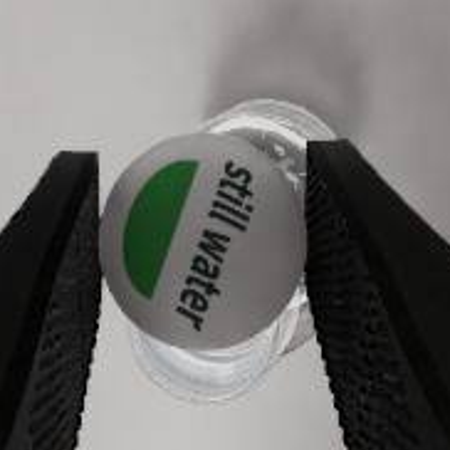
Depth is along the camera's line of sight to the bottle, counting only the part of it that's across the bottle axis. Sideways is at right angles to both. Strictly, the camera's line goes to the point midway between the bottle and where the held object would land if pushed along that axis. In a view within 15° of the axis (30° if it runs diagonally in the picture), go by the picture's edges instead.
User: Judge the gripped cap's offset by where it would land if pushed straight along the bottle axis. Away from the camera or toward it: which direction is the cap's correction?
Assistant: Away from the camera.

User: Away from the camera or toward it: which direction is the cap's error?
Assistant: Toward the camera.

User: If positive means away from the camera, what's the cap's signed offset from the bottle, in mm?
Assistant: -15.4 mm

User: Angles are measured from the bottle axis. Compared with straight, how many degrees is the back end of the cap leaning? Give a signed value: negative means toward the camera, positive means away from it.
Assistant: -9°

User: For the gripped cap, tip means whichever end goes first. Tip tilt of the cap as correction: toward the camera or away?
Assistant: As correction, the tip should be tilted 9° toward the camera.

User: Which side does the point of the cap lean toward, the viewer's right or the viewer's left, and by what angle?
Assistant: The viewer's left, 5°

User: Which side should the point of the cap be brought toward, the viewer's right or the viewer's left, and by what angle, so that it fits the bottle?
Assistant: The viewer's right, 5°

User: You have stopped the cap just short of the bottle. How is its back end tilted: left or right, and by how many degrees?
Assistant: Right, 5°
